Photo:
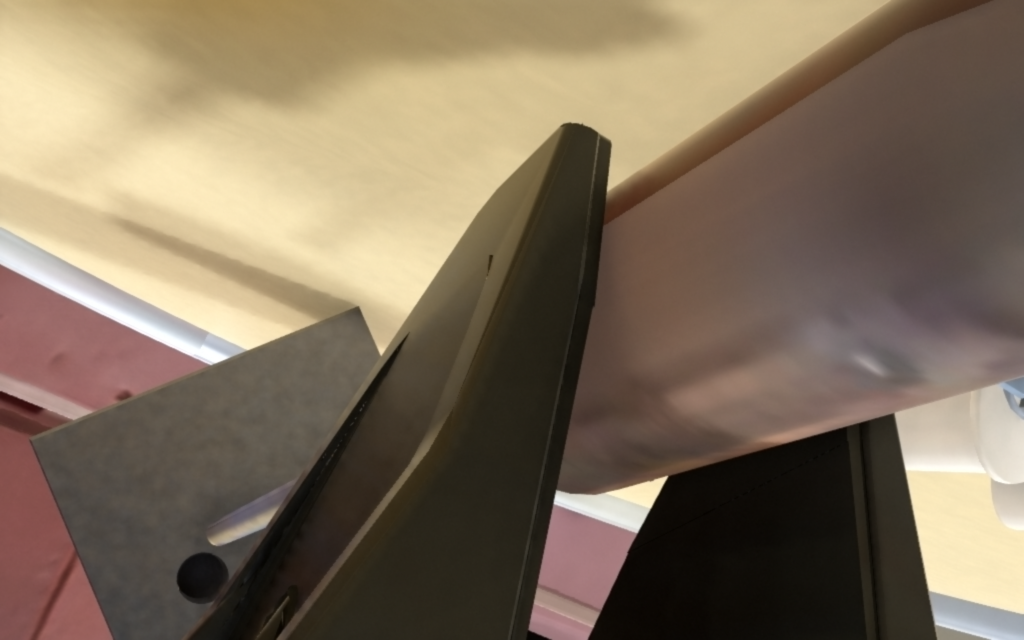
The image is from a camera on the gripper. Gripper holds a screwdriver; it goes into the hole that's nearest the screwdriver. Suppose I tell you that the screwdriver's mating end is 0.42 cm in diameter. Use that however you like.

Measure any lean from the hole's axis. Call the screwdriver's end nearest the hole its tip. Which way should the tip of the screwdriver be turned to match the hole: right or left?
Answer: Right

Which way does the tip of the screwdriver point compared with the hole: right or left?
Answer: Left

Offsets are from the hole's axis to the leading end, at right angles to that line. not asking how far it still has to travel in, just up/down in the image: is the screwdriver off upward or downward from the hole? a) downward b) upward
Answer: b

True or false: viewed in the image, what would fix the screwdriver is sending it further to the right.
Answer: False

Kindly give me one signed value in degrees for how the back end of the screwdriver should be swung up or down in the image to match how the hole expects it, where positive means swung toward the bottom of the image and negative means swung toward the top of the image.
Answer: +7°
